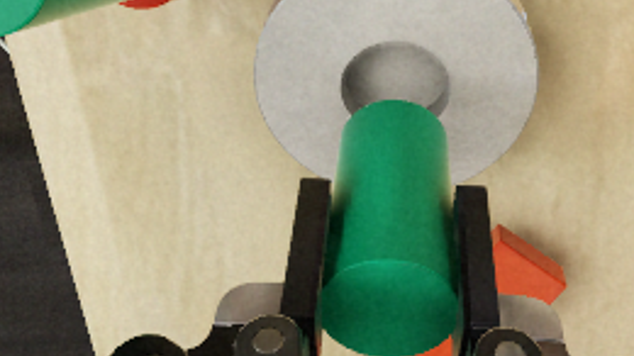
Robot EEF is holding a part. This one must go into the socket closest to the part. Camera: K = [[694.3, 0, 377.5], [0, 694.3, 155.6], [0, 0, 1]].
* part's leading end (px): (393, 144)
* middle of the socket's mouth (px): (395, 90)
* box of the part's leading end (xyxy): [340, 98, 448, 187]
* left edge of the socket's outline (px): (340, 89)
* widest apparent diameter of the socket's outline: 110 px
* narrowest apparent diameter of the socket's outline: 93 px
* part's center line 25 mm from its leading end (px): (392, 203)
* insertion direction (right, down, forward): [0.03, -0.61, 0.79]
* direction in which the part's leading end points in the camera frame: [0.04, -0.58, 0.81]
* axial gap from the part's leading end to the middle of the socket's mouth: 21.2 mm
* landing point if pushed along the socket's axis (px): (394, 101)
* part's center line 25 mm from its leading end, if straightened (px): (392, 206)

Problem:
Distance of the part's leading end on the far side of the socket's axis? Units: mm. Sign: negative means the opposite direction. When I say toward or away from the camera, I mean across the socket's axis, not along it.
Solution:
+4.0

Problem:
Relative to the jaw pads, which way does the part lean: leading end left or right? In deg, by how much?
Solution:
0°

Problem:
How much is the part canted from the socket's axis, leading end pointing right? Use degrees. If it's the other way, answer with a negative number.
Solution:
0
